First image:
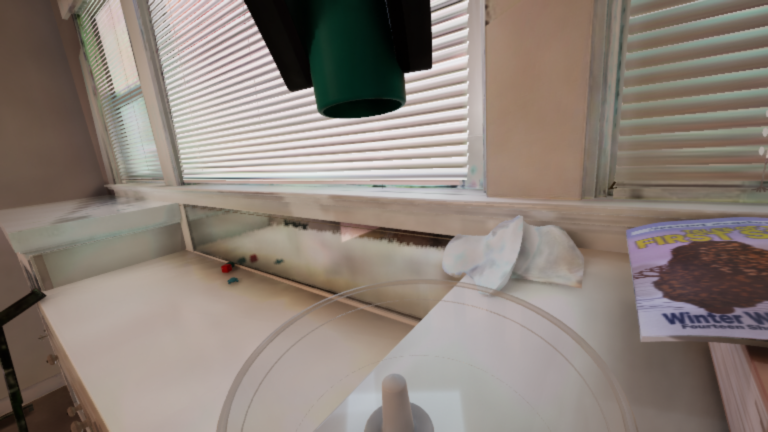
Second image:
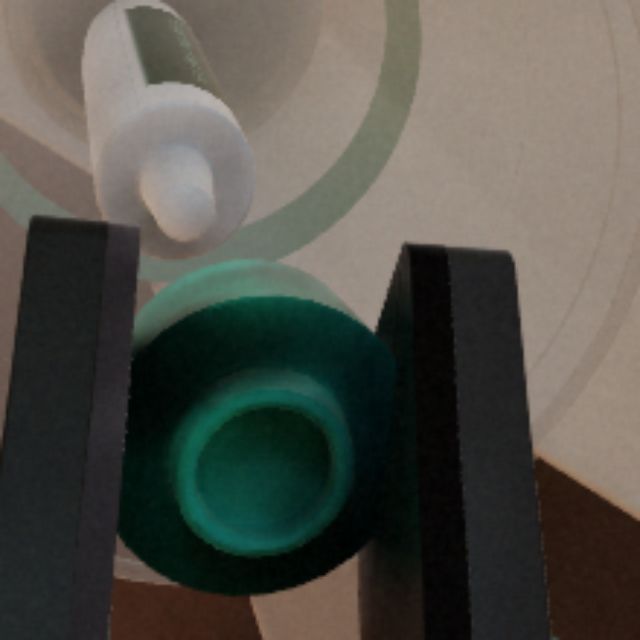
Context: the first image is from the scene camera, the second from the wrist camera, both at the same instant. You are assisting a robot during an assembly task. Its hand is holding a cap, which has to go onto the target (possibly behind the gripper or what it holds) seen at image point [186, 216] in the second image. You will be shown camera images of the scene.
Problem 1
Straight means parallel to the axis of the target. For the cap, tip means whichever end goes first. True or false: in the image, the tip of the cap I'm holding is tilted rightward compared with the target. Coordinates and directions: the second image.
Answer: True
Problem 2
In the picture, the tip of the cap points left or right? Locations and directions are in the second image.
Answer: right
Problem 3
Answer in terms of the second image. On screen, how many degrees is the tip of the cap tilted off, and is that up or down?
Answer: 7°, down
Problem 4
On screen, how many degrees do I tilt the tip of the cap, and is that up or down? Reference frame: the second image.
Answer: 7°, up
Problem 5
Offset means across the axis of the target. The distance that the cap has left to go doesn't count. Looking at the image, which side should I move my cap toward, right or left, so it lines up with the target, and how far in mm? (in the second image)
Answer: Right, 1.2 mm
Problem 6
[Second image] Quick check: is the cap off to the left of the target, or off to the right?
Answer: It's off to the left.
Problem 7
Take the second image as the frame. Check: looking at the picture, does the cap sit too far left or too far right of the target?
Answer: Too far left
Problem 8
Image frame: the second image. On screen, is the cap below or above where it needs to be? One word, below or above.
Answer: above
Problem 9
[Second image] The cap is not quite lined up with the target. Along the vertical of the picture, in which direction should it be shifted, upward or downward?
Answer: Downward
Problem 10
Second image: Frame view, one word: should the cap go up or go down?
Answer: down
